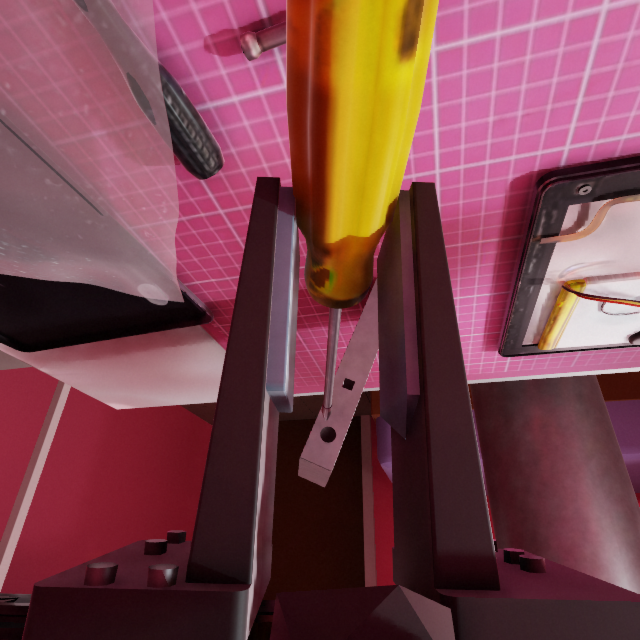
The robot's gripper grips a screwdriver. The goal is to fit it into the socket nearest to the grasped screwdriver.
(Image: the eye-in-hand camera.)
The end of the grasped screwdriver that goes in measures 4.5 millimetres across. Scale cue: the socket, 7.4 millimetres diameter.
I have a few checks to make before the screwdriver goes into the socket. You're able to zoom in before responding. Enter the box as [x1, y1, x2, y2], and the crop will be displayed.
[290, 370, 390, 470]
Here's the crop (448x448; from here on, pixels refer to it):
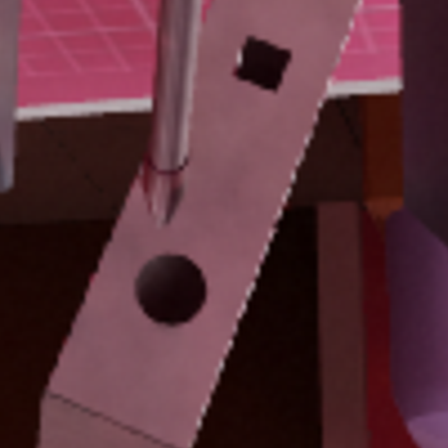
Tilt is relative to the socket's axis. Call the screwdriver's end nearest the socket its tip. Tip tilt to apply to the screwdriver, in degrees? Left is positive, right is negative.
+3°
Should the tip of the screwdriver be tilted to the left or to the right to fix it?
The tip should be tilted to the left.
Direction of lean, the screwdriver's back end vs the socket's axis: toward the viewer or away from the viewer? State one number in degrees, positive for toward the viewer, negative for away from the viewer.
-1
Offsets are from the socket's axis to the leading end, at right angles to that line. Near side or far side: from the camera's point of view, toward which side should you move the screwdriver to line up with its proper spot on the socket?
Near side
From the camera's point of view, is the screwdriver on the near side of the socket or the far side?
The far side.
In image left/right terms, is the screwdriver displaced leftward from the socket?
Yes
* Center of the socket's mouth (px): [171, 289]
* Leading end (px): [162, 217]
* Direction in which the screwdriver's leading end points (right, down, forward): [-0.01, 0.54, 0.84]
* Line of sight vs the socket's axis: 16 degrees
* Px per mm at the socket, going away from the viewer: 9.6
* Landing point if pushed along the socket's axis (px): [150, 263]
